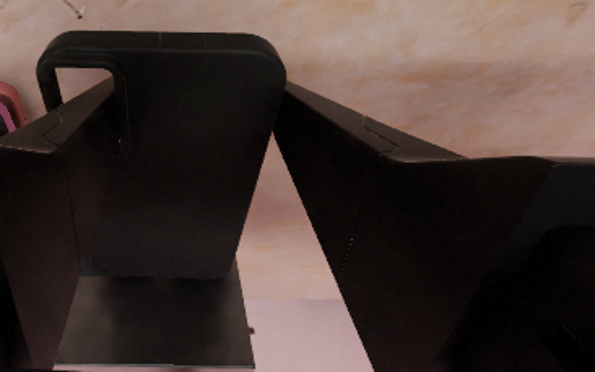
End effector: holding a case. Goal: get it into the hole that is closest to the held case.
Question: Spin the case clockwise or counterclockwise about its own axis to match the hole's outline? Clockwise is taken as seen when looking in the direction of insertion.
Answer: counterclockwise

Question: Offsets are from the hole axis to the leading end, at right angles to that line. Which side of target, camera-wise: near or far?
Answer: Near.

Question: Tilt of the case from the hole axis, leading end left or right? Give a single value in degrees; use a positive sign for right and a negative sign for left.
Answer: -1
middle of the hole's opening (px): (120, 264)
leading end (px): (160, 266)
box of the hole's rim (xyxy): [51, 252, 187, 277]
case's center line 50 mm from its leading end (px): (160, 220)
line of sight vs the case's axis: 21 degrees
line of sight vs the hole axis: 22 degrees
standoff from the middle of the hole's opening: 5.0 mm
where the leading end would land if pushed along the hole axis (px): (160, 270)
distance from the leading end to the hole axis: 23.5 mm
